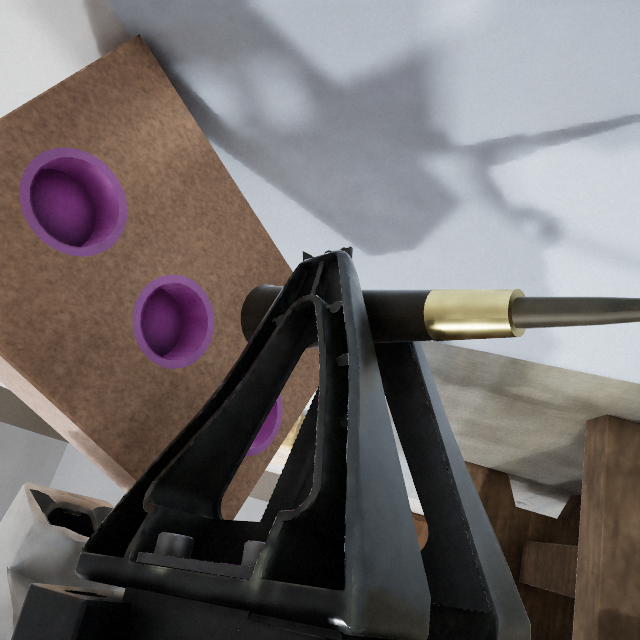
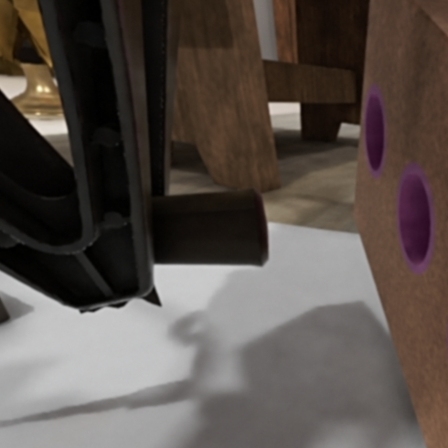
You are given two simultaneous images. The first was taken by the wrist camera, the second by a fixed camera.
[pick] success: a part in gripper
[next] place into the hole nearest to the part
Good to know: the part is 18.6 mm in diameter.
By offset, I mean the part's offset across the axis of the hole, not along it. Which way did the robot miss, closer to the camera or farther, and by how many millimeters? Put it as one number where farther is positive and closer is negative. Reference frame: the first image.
+4 mm
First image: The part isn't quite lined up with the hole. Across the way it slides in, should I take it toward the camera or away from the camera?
toward
